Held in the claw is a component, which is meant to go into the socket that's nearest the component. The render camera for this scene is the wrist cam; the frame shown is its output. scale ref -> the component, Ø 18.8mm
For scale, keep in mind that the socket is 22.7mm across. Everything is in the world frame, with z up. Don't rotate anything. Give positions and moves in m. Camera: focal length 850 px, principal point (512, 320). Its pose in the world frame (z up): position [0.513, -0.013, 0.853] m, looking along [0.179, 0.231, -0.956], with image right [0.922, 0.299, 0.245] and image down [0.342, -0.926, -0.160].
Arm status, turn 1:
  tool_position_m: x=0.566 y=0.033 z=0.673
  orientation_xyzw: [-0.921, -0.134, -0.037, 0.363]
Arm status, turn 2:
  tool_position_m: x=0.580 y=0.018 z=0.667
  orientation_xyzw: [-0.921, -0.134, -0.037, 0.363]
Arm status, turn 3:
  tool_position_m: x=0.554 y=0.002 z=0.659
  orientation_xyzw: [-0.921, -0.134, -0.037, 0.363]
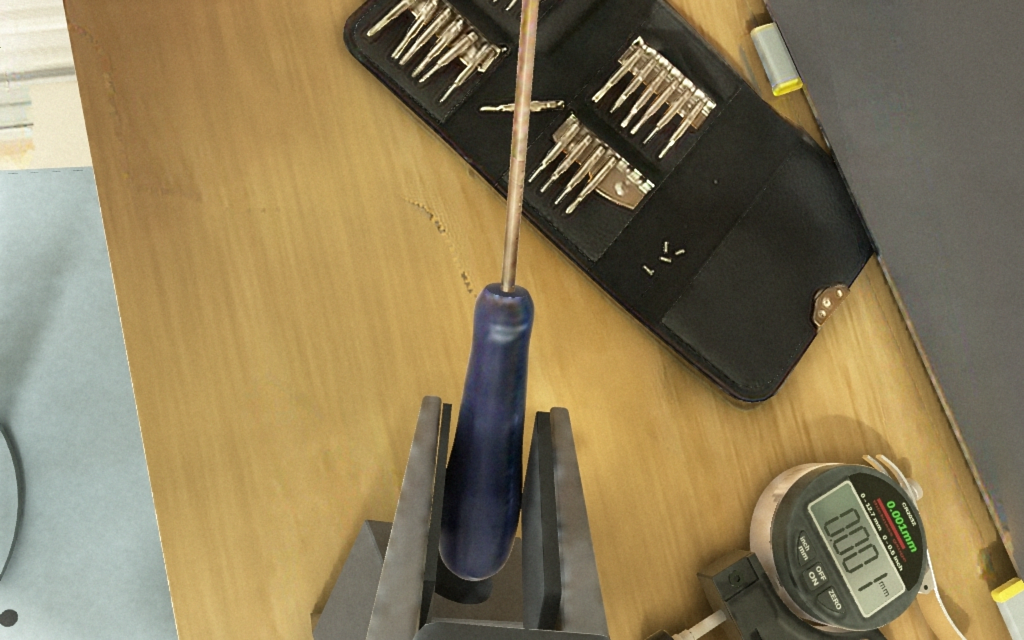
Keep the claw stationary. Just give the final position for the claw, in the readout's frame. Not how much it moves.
x=0.554 y=0.002 z=0.659
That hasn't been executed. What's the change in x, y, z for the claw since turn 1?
x=-0.012 y=-0.031 z=-0.014
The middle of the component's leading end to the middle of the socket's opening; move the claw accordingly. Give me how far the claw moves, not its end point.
x=0.000 y=-0.003 z=-0.018
